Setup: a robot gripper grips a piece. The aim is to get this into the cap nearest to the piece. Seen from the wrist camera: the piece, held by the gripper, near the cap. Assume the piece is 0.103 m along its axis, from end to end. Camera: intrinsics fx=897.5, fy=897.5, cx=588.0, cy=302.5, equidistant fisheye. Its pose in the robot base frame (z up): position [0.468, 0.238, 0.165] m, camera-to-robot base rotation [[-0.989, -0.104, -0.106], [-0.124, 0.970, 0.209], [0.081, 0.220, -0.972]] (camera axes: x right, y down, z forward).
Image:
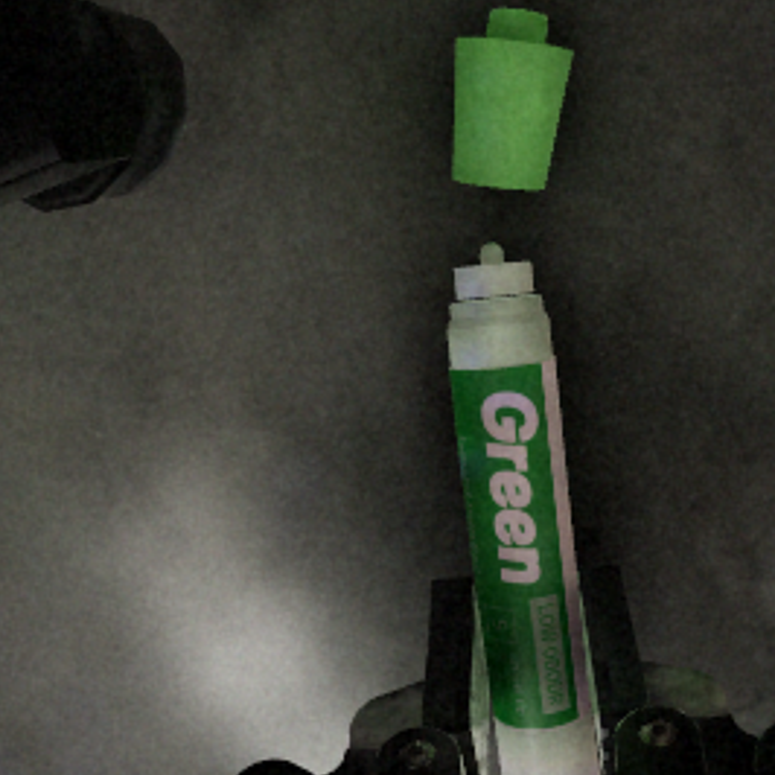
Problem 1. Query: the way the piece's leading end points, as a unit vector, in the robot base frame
[0.20, -0.96, -0.19]
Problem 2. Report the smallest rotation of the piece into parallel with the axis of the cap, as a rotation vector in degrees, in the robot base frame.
[-11, 0, -12]
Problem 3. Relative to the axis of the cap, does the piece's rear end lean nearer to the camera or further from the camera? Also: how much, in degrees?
11° nearer
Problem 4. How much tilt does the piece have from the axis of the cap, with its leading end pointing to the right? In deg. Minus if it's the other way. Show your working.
Leading end at (490, 242)
50 mm back along its center line: (520, 535)
If it were straight, that would be at (464, 515)
The difference has a component of 56.1 px to the right
At about 5.67 px/mm, that's 56.1 / 5.67 = 9.9 mm
Its rear end leans asin(9.9 / 50) = 11° that way, so its leading end points to the left
So: -11
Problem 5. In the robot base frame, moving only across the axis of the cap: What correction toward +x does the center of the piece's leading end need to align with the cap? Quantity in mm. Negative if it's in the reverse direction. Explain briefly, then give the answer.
Move to the right ≈ 0.3 mm, along [-1.00, 0.00, -0.01]
Move further from the camera ≈ -0.7 mm, along [0.01, 0.00, -1.00]
x: 0.3 × -1.0 + -0.7 × 0.01 = -0.3 mm
So: -0.3
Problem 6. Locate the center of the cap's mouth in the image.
(498, 183)
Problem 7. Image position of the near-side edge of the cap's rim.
(498, 187)
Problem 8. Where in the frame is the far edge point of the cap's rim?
(499, 179)
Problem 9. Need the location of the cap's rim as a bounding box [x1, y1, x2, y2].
[456, 177, 540, 189]
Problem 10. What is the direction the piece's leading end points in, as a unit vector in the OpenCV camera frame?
[-0.09, -0.99, -0.04]
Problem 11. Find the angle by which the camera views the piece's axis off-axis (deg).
88
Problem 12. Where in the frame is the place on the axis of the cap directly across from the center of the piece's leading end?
(492, 243)
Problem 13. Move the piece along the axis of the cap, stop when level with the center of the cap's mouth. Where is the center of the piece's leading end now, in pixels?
(497, 182)
